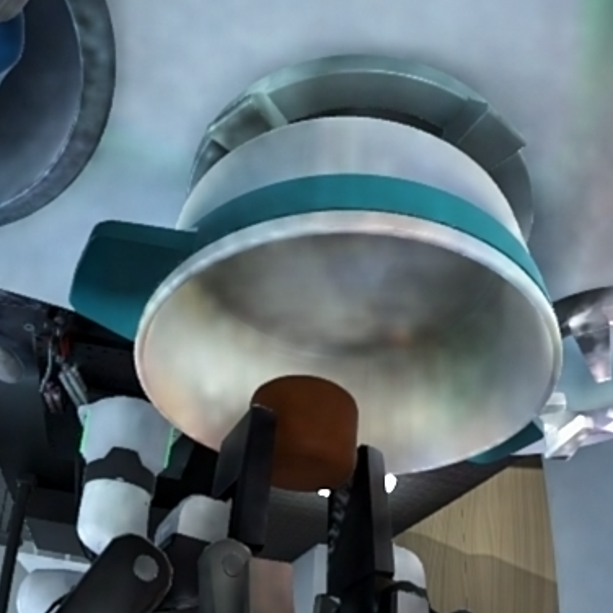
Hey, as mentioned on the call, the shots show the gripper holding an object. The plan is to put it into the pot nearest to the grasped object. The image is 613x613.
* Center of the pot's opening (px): [348, 392]
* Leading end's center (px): [305, 399]
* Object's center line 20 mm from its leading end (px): [298, 462]
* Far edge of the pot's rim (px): [340, 475]
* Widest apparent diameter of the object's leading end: 100 px
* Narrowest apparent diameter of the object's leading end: 53 px
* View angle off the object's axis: 58 degrees
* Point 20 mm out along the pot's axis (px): [348, 454]
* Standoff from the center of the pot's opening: 3.2 mm
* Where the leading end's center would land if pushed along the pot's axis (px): [305, 390]
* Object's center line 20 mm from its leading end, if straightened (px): [302, 463]
